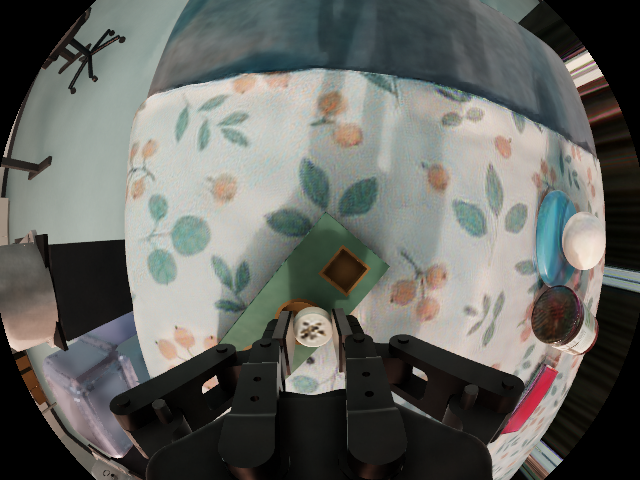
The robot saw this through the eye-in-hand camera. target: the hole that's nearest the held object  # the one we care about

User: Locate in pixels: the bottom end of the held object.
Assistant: [313, 323]
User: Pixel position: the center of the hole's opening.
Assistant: [300, 322]
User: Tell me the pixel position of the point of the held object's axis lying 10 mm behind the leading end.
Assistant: [313, 330]
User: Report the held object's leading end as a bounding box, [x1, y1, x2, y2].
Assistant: [293, 306, 332, 340]
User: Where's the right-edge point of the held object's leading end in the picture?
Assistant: [332, 324]
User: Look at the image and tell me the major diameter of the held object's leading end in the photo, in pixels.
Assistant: 38
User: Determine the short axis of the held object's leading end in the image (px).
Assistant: 34
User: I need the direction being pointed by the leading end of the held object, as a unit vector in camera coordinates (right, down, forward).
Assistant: [-0.03, -0.04, 1.00]
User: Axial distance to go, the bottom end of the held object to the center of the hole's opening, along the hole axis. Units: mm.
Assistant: 4.8 mm
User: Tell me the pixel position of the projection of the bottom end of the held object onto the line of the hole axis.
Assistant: [299, 325]
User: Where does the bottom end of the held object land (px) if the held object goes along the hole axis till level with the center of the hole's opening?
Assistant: [313, 320]
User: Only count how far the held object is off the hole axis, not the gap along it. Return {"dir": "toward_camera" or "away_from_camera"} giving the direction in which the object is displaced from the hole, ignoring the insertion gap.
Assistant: {"dir": "toward_camera"}
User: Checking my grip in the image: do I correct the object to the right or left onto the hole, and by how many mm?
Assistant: Left, 8.3 mm
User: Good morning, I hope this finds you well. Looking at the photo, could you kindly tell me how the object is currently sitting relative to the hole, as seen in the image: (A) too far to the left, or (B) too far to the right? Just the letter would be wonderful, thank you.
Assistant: B
